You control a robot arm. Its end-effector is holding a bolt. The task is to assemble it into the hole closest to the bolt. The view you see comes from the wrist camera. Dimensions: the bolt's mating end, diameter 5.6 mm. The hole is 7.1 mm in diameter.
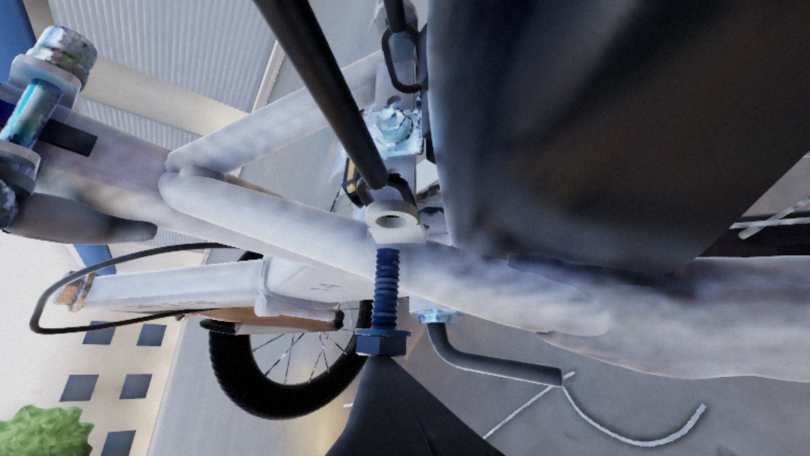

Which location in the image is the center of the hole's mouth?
(391, 222)
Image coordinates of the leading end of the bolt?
(388, 251)
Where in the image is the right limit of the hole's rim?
(407, 222)
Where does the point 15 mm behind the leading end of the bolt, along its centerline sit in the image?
(384, 319)
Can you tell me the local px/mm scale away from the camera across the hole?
1.8
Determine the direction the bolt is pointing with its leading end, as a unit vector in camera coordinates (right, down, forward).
[0.04, -0.95, 0.32]
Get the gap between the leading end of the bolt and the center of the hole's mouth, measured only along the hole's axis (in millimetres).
6
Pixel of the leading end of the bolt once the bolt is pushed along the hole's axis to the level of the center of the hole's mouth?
(389, 226)
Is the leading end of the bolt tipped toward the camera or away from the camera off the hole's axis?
Toward
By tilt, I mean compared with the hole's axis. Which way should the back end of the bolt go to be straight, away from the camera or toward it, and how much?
Toward the camera, 5 degrees.
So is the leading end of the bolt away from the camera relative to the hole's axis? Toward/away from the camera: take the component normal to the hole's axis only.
Yes
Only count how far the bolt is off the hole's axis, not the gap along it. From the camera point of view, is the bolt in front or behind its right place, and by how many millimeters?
Behind, 2 mm
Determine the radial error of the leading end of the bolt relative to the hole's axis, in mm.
2
